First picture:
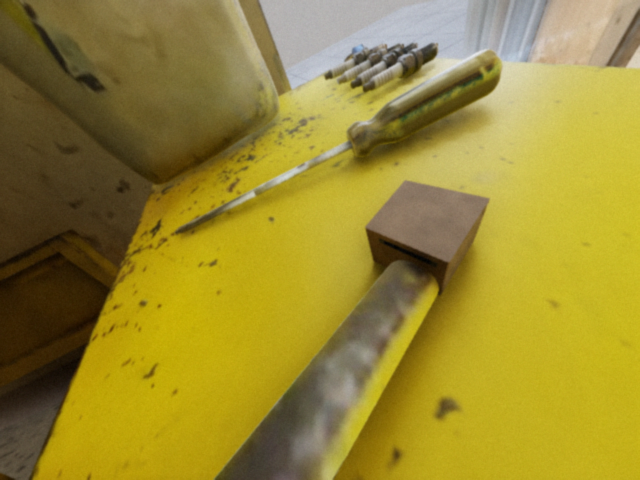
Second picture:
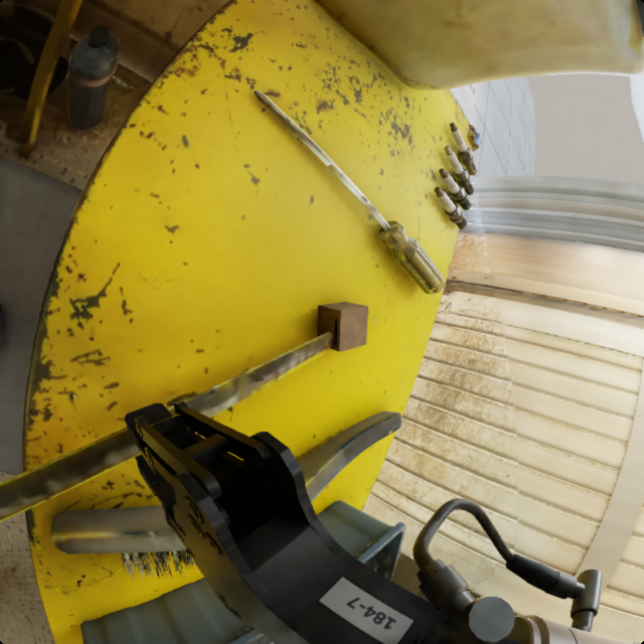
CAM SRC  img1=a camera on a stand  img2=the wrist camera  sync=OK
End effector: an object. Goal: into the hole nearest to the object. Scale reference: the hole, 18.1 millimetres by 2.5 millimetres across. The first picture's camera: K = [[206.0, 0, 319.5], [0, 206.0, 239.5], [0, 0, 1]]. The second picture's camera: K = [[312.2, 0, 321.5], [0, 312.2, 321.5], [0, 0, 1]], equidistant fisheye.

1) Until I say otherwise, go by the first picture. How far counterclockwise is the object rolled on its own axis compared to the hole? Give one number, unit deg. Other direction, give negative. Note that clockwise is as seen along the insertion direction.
-11

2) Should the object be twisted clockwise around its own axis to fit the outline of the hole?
No

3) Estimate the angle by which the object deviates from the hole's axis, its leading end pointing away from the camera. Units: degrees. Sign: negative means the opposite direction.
15

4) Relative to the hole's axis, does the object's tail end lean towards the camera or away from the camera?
Towards

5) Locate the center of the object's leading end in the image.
(419, 268)

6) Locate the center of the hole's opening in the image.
(405, 251)

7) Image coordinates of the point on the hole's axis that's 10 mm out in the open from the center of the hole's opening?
(390, 271)

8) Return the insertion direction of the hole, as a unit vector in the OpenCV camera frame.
[0.65, -0.70, 0.29]

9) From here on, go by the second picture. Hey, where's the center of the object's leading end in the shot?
(330, 340)

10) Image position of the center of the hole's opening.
(335, 332)

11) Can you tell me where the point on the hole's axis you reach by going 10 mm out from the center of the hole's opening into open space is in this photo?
(326, 334)

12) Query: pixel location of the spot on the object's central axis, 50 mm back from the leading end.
(289, 362)

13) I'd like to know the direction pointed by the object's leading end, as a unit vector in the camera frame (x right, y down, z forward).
[0.55, -0.23, 0.80]

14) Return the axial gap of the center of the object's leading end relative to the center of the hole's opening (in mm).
2.2 mm

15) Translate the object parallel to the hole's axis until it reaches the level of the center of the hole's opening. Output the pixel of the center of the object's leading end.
(332, 340)

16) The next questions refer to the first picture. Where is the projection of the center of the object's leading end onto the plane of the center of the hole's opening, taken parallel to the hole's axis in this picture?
(422, 263)
